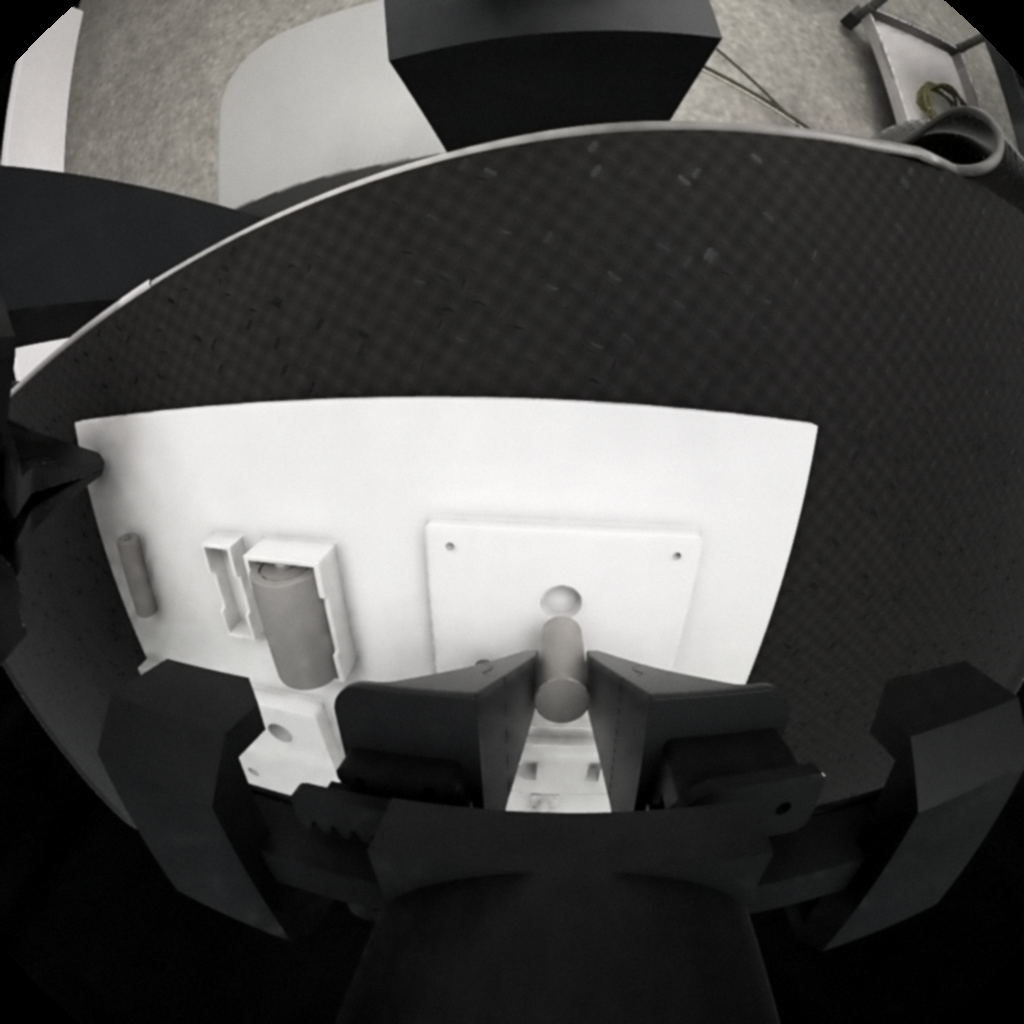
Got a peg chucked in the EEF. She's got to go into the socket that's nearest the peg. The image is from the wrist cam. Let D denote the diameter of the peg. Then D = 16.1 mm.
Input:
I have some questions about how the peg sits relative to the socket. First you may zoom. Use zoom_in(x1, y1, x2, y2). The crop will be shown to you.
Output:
zoom_in(390, 550, 680, 840)
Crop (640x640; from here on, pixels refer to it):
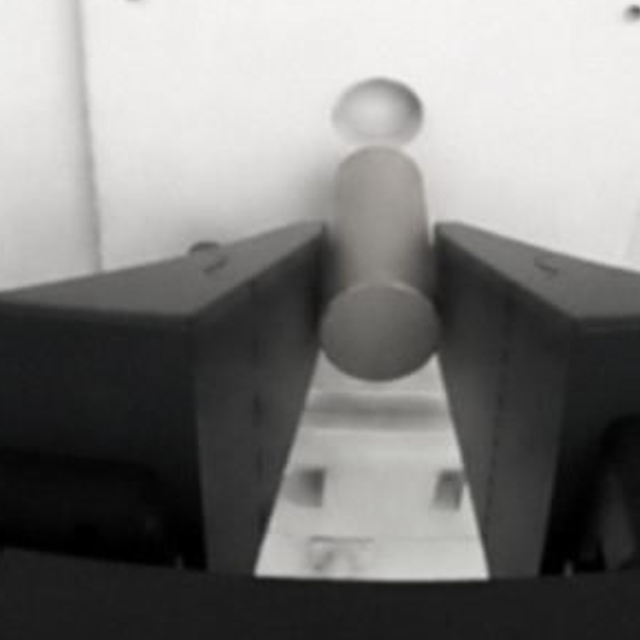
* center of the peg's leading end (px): (377, 187)
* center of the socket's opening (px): (377, 117)
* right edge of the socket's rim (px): (423, 115)
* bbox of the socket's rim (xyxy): [331, 78, 422, 154]
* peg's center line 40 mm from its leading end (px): (379, 300)
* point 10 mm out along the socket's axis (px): (378, 148)
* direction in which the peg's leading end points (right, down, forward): [0.09, -0.15, 0.98]
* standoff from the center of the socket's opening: 17 mm
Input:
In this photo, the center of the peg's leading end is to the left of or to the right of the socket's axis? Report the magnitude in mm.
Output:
0 mm
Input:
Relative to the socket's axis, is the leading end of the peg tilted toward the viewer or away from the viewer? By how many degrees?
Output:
away, 14°
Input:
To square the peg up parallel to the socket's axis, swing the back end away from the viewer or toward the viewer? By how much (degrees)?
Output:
away, 14°
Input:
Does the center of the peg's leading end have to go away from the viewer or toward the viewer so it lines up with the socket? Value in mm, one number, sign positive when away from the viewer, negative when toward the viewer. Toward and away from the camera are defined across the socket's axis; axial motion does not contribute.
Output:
-3
